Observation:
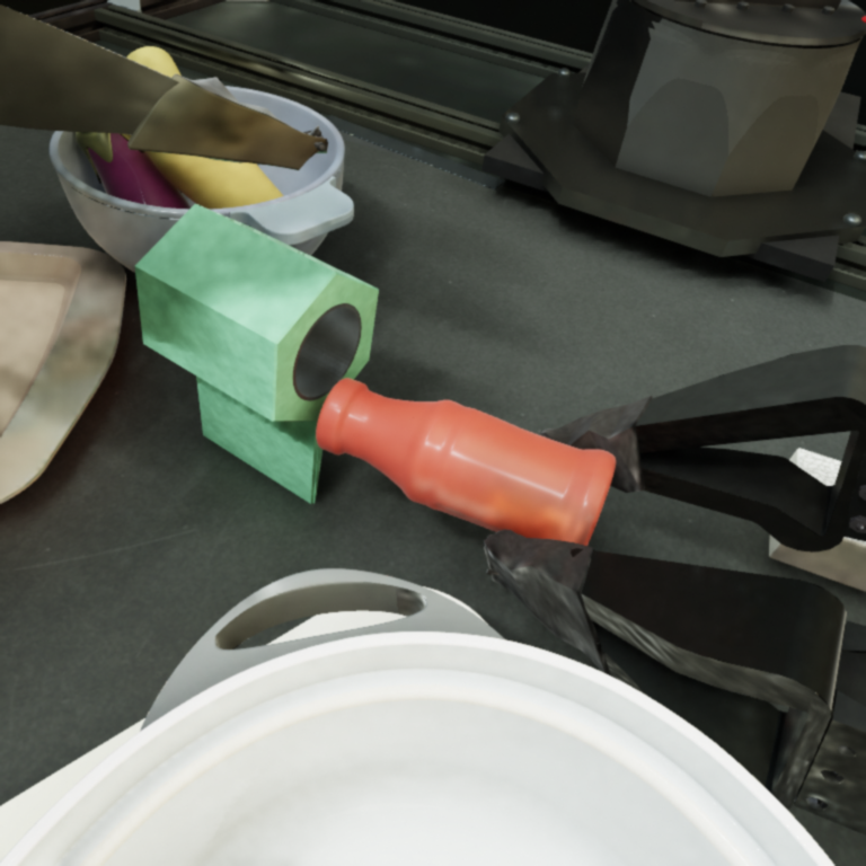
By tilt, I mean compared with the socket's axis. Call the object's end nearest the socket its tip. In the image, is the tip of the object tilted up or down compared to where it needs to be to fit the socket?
down
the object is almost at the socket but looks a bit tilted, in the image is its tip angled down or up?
its tip is angled down.
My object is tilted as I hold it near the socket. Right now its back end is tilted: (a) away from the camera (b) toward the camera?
a
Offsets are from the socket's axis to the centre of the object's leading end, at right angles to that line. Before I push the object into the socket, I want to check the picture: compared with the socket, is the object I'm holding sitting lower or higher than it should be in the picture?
lower
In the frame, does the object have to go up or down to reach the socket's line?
It has to go up in the frame.
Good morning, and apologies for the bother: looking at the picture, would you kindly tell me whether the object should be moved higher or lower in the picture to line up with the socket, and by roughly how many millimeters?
Higher, by 14 mm
